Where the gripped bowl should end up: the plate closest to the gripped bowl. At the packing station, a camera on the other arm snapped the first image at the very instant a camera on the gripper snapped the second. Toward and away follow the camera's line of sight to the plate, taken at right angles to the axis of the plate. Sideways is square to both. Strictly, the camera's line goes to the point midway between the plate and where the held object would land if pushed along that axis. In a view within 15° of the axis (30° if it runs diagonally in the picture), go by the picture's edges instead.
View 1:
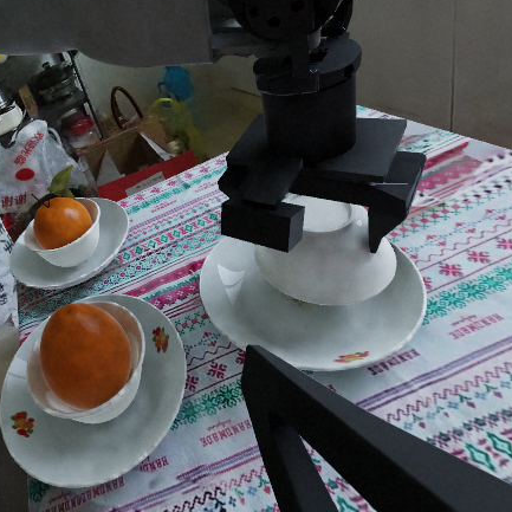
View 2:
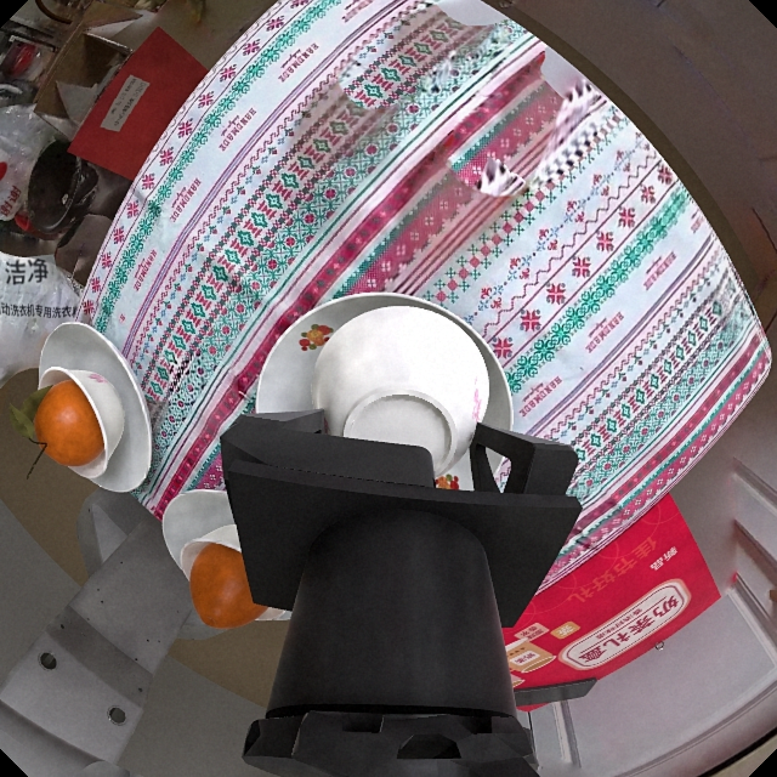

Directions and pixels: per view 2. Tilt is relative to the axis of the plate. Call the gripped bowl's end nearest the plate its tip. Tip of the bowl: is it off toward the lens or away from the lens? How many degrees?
Toward the lens, 2°
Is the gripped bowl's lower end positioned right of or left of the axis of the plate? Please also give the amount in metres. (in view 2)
Right, 0.0081 m
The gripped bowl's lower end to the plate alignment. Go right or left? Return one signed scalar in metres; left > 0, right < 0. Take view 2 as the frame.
0.0081
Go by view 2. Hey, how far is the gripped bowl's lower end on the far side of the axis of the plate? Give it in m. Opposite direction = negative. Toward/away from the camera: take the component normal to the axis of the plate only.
-0.0289
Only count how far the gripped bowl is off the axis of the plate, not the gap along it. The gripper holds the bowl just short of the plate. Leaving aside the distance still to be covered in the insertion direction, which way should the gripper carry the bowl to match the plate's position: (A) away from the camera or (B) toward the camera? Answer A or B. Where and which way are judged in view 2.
A
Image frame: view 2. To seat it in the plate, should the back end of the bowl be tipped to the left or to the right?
left
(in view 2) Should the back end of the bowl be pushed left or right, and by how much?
Left, 4°
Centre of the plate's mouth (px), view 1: (297, 277)
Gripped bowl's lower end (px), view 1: (319, 254)
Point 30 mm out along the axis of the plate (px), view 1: (293, 253)
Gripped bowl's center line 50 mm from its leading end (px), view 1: (317, 215)
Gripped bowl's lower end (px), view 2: (400, 395)
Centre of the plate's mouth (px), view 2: (379, 429)
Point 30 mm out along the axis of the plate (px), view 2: (374, 451)
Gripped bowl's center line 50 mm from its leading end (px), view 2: (400, 434)
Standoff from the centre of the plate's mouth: 0.0060 m
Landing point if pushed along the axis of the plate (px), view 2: (400, 391)
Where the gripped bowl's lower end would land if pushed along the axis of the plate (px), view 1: (320, 259)
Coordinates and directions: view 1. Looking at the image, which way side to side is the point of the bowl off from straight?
Left
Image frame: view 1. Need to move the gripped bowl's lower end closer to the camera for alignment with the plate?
Yes
